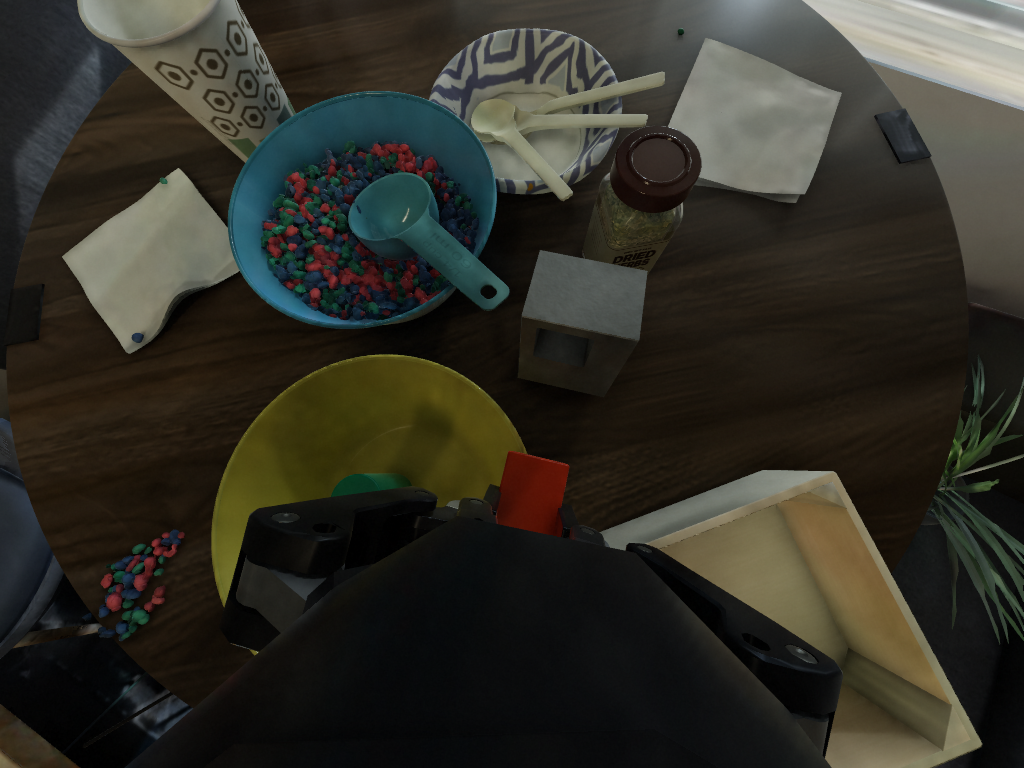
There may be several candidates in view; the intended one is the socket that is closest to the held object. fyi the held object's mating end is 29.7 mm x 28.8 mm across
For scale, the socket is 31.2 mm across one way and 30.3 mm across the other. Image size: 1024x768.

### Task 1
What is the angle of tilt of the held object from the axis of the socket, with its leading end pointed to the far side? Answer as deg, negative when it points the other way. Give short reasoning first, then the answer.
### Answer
If it were straight, the held object would be seen about 76° from end-on
It's seen about 90° from end-on
Its rear end leans 90 - 76 = 14° to the far side, so its leading end points to the near side
So: -14
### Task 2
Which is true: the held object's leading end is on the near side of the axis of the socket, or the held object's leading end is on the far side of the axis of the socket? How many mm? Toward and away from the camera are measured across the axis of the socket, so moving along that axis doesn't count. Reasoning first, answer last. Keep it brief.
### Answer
Leading end at (537, 456), socket at (561, 348)
Gap along the axis ≈ 60.6 mm
Pushed straight in, it lands at (560, 352)
Its miss has a component of 3.8 px to the far side
Scale that way ≈ 0.93 px/mm
Offset = 3.8 / 0.93 = 4.1 mm
So: Far side, 4.1 mm
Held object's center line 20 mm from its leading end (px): (528, 498)
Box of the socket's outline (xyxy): [532, 327, 595, 367]
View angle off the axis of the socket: 59°
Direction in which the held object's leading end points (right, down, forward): [0.23, -0.96, 0.17]
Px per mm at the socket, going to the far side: 0.9
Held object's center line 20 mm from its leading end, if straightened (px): (528, 497)
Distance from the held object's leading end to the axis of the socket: 4.2 mm
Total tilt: 14°
